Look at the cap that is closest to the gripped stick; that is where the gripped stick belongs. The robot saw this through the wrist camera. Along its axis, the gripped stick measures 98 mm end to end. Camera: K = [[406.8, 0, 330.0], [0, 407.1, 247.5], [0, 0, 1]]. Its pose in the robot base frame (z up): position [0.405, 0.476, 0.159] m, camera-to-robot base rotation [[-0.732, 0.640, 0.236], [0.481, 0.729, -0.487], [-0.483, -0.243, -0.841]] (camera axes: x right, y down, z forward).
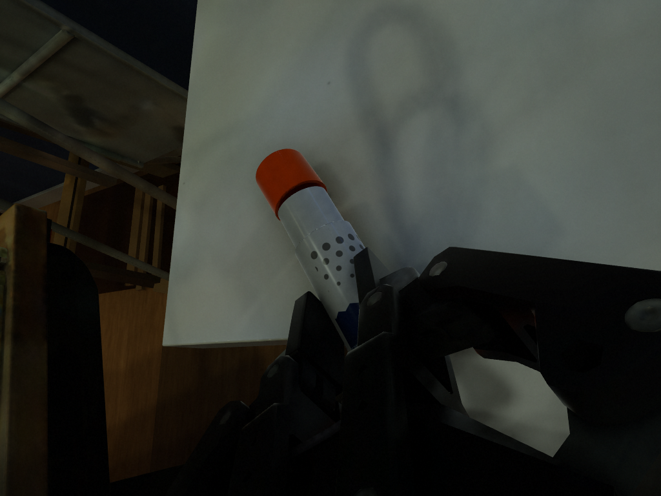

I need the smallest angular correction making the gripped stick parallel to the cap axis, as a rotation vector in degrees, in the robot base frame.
[8, 0, 5]

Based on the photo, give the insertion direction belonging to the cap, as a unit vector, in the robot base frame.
[0.00, -1.00, 0.00]

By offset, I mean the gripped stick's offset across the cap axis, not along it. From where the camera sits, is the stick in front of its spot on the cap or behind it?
in front

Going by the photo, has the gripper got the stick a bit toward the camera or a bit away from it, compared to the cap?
A bit toward the camera, 9.6 mm.

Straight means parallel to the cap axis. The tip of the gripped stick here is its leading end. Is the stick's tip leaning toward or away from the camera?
It's leaning toward the camera.

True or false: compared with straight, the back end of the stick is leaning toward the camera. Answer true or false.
false

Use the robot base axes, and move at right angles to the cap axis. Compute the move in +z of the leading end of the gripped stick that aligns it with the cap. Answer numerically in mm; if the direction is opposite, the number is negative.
-9.2

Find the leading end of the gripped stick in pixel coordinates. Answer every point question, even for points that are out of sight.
(302, 204)

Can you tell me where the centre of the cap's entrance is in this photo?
(301, 203)

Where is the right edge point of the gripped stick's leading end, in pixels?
(325, 190)

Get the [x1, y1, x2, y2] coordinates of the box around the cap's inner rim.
[277, 182, 325, 222]

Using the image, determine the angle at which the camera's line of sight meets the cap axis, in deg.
54 deg

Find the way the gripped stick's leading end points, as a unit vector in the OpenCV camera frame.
[-0.47, -0.81, 0.34]

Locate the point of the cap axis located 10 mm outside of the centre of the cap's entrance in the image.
(311, 217)

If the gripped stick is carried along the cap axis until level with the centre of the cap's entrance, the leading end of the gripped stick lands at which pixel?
(294, 192)

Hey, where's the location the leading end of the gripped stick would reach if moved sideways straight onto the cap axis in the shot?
(309, 214)
